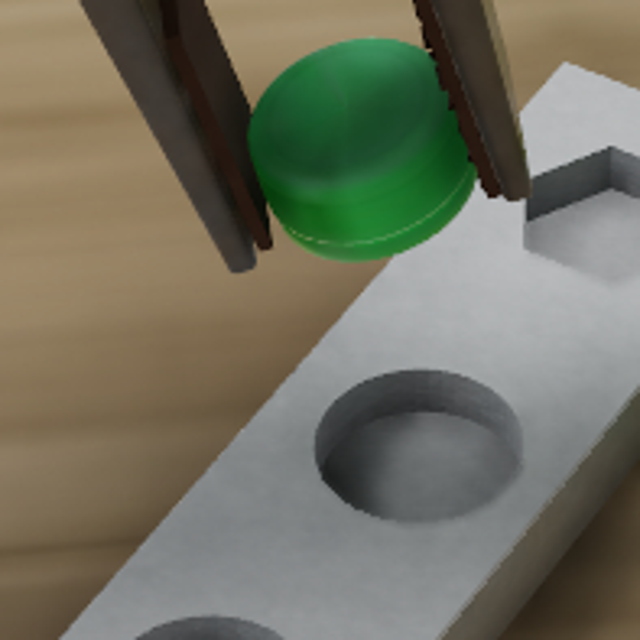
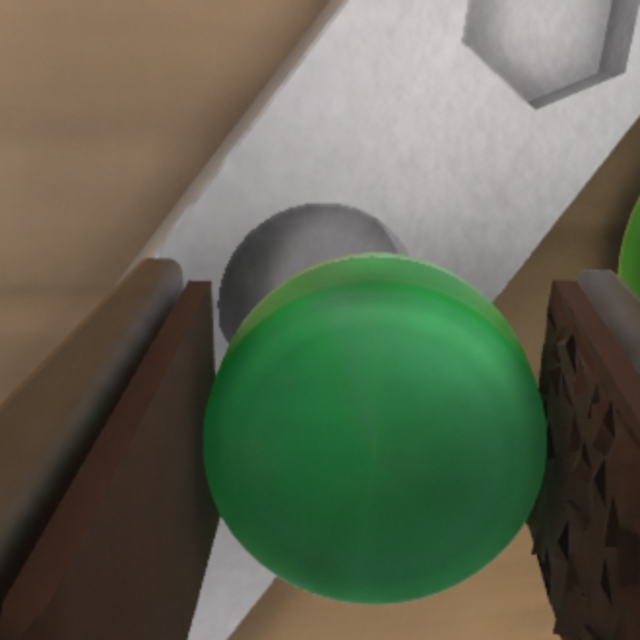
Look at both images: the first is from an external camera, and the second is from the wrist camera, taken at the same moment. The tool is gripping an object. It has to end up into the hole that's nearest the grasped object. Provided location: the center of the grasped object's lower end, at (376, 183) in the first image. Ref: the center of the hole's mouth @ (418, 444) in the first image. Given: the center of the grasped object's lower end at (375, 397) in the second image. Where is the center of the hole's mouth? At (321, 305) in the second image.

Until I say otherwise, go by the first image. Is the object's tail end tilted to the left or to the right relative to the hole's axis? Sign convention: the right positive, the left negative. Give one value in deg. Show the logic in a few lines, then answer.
Leading end at (376, 183)
10 mm back along its center line: (357, 134)
If it were straight, that would be at (374, 131)
The difference has a component of 17.1 px to the left
At about 7.3 px/mm, that's 17.1 / 7.3 = 2.3 mm
Its tail end leans asin(2.3 / 10) = 13° that way, so its leading end points to the right
=> -13
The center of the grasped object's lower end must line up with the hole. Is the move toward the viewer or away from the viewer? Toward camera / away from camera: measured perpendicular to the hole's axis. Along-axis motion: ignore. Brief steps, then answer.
The first image: leading end at (376, 183), hole at (418, 444)
The second image: leading end at (375, 397), hole at (321, 305)
Let g be the gap along the axis, d the offset away from the first image's camera, and s the offset to the right in the first image
s ≈ -4.2 mm
In the first image it looks 36.3 mm out along the axis: 0.68 g + 0.73 d = 36.3
In the second image it looks 10.3 mm out along the axis: 0.29 g - 0.71 d + 0.64 s = 10.3
Solving: g = 50.8 mm, d = 2.4 mm
=> toward
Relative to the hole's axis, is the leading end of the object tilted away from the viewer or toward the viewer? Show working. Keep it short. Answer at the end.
Leading end at (376, 183)
10 mm back along its center line: (357, 134)
If it were straight, that would be at (374, 131)
The difference has a component of 1.5 px toward the viewer
At about 4.96 px/mm, that's 1.5 / 4.96 = 0.3 mm
Its tail end leans asin(0.3 / 10) = 2° that way, so its leading end points away from the viewer
=> away
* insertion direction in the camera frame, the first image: [0.08, 0.74, 0.67]
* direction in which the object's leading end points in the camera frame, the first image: [0.31, 0.69, 0.66]
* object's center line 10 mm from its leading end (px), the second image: (375, 435)
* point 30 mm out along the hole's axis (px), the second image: (367, 361)
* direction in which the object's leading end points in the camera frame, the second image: [-0.01, -0.28, 0.96]
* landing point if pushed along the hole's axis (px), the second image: (295, 290)
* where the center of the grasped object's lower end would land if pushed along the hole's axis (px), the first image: (389, 434)
